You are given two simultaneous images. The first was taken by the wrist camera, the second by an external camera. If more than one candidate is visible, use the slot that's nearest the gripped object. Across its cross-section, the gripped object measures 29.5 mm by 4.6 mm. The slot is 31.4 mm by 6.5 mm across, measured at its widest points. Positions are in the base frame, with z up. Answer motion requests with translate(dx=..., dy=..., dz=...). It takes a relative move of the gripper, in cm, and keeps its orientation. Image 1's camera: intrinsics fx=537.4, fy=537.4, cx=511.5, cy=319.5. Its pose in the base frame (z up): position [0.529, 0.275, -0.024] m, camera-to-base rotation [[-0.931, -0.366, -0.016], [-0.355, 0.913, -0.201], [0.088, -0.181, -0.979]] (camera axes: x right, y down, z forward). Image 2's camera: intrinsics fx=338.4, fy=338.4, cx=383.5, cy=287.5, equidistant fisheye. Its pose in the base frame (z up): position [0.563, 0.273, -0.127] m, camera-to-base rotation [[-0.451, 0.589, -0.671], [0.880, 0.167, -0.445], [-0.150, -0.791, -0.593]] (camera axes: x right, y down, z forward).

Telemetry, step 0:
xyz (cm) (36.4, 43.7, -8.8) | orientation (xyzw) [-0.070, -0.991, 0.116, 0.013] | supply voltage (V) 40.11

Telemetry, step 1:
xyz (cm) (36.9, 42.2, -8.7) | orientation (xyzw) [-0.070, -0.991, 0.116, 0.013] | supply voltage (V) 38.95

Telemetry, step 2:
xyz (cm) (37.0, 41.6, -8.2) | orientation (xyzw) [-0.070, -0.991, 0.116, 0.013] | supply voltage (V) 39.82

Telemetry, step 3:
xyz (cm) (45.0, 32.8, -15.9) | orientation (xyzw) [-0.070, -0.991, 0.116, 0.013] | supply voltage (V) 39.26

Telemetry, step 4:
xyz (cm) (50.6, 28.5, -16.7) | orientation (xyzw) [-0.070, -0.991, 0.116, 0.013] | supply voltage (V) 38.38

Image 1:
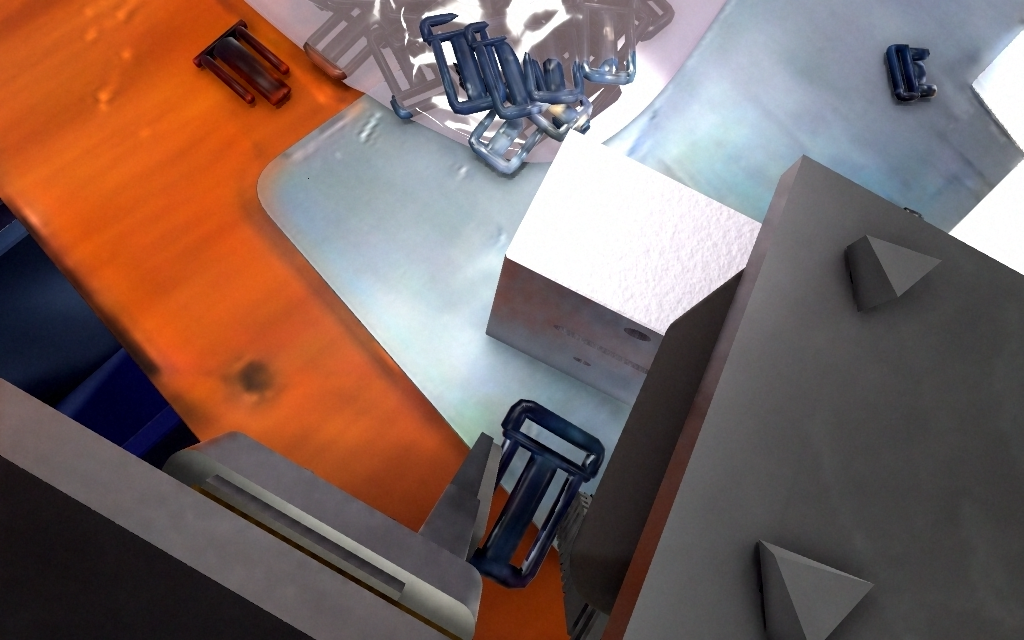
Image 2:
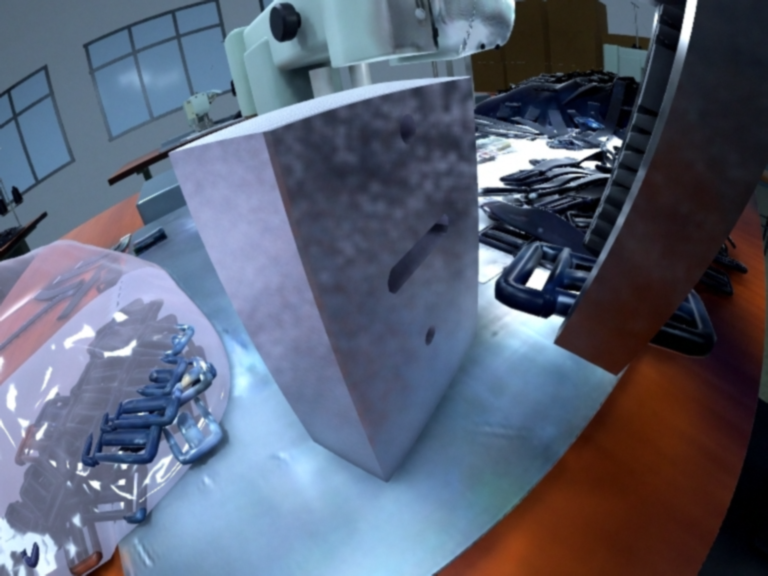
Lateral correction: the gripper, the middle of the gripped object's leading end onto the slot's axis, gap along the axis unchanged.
translate(dx=-0.2, dy=0.0, dz=-0.2)

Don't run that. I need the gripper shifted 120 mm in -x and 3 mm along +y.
translate(dx=-12.0, dy=0.3, dz=0.0)
